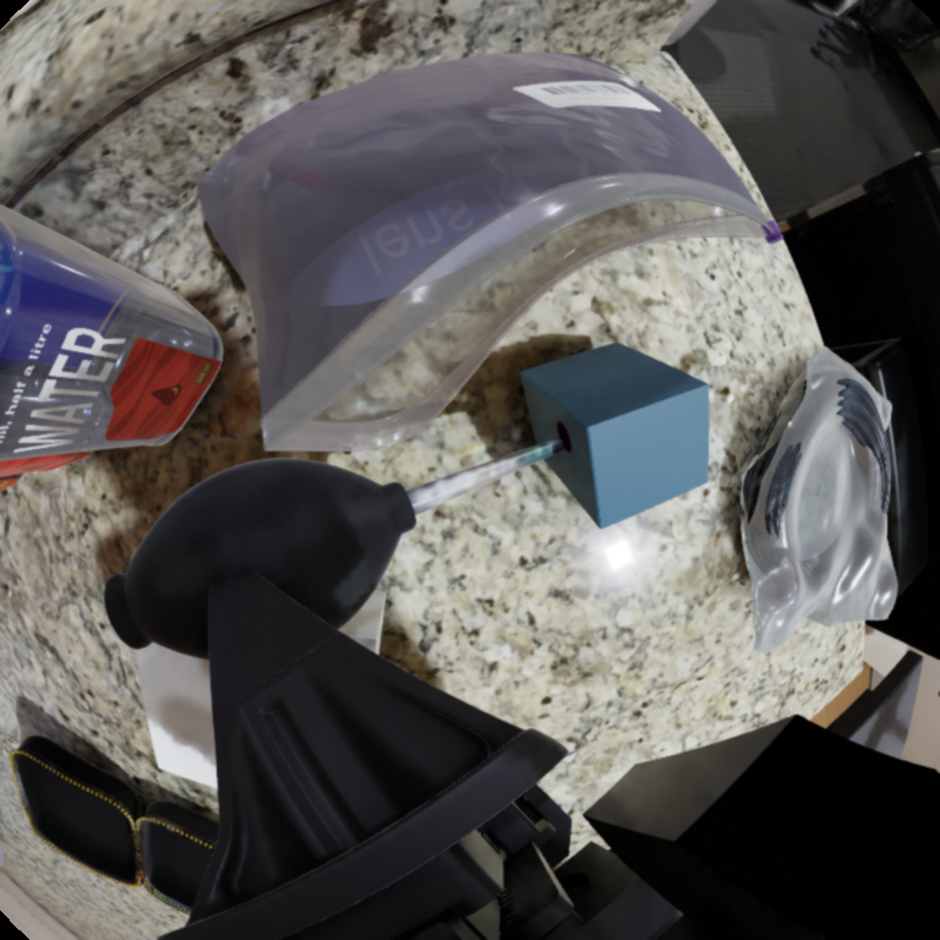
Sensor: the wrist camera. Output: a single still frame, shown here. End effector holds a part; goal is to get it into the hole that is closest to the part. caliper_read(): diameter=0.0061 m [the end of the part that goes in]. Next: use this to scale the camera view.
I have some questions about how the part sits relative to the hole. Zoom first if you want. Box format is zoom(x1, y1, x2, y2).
zoom(440, 370, 580, 510)
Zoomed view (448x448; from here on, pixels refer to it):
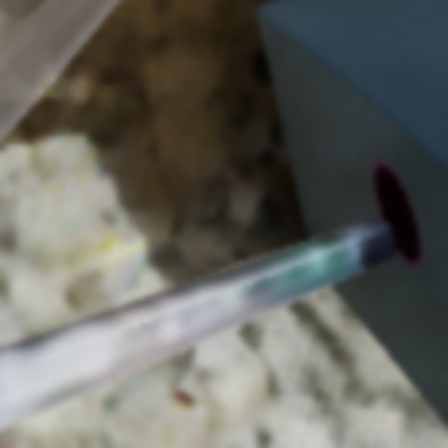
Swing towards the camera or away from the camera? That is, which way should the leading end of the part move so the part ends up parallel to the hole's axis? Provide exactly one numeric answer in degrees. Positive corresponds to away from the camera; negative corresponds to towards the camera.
-15
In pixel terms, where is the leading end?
(390, 234)
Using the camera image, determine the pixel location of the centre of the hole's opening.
(396, 214)
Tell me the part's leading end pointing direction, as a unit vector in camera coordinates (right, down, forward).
[0.88, -0.34, 0.32]
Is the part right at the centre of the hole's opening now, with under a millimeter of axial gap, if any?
Yes
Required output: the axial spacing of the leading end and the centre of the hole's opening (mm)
0.9 mm
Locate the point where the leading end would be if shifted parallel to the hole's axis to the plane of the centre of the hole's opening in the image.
(398, 231)
